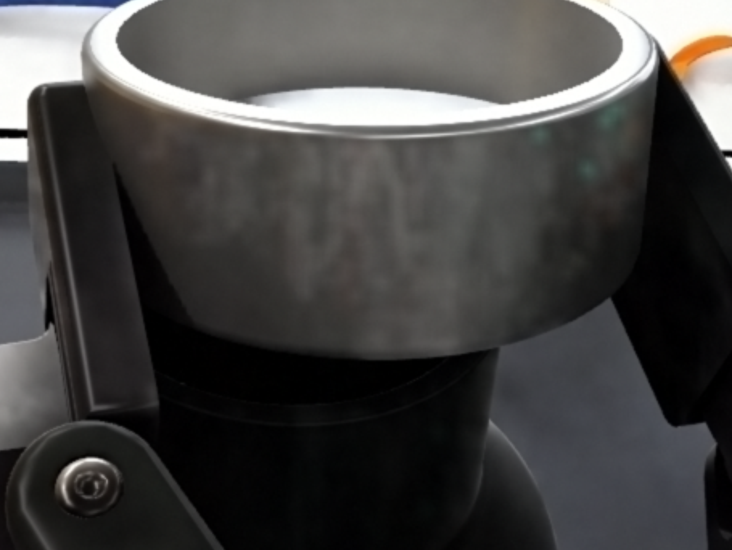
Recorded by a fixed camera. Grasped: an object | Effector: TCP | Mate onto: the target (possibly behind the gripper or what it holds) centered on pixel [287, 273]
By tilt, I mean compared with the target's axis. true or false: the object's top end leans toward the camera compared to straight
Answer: false
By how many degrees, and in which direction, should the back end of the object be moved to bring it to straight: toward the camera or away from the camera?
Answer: 10°, toward the camera
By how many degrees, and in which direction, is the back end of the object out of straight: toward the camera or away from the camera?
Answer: 10°, away from the camera
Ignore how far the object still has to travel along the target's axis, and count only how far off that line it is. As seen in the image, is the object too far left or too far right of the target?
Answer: Too far right
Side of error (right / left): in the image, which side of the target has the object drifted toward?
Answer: Right
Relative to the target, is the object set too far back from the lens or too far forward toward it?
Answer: Too far forward toward the lens, 3.4 mm.
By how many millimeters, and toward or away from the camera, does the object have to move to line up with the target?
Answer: 3.4 mm away from the camera.
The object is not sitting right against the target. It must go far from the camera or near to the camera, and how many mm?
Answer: Far from the camera, by 3.4 mm.
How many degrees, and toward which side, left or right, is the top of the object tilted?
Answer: 3 degrees, left
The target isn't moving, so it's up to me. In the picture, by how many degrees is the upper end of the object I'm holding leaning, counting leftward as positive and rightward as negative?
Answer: 3°
